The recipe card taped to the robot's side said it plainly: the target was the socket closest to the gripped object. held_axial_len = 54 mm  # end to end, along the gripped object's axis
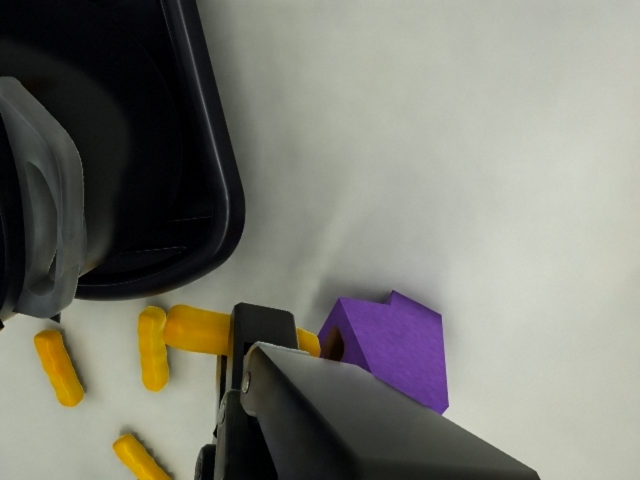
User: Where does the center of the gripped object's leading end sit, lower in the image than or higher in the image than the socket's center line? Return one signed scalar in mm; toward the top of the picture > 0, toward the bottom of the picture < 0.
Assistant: -2.0
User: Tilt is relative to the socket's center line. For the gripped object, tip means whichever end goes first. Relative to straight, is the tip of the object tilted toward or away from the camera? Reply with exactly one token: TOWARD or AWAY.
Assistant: TOWARD
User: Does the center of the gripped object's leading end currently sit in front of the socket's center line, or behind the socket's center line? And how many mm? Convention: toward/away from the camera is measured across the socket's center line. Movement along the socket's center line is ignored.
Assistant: In front, 6.1 mm
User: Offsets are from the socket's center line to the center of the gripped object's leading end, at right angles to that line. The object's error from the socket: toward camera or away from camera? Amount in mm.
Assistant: Toward camera, 6.1 mm.
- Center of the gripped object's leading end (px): (316, 352)
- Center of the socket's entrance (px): (333, 349)
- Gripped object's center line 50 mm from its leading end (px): (177, 325)
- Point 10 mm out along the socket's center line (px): (310, 346)
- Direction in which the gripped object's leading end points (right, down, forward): [0.91, 0.27, 0.33]
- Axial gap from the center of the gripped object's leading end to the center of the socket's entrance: 10.3 mm
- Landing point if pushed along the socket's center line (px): (340, 355)
